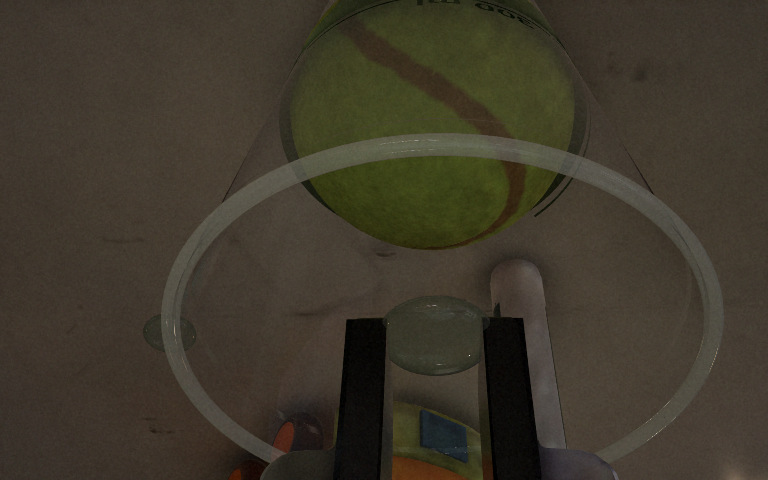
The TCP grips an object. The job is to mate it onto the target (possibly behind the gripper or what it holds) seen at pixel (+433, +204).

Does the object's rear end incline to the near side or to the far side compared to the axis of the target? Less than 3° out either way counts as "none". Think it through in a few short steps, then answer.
If it were straight, the object would be seen about 50° from end-on
It's seen about 55° from end-on
Its rear end leans 55 - 50 = 5° to the far side, so its leading end points to the near side
=> far side
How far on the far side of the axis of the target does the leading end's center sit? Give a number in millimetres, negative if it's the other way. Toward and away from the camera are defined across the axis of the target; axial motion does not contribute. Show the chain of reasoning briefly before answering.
Leading end at (435, 322), target at (433, 204)
Gap along the axis ≈ 30.4 mm
Pushed straight on, it lands at (432, 209)
Its miss has a component of 5.5 px to the far side
Scale that way ≈ 3.6 px/mm
Offset = 5.5 / 3.6 = 1.5 mm
=> 1.5
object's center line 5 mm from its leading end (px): (436, 345)
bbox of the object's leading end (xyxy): [380, 289, 490, 353]
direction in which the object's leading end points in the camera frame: [0.02, -0.76, 0.65]
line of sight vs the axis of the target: 42°
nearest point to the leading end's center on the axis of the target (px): (437, 317)
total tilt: 5°
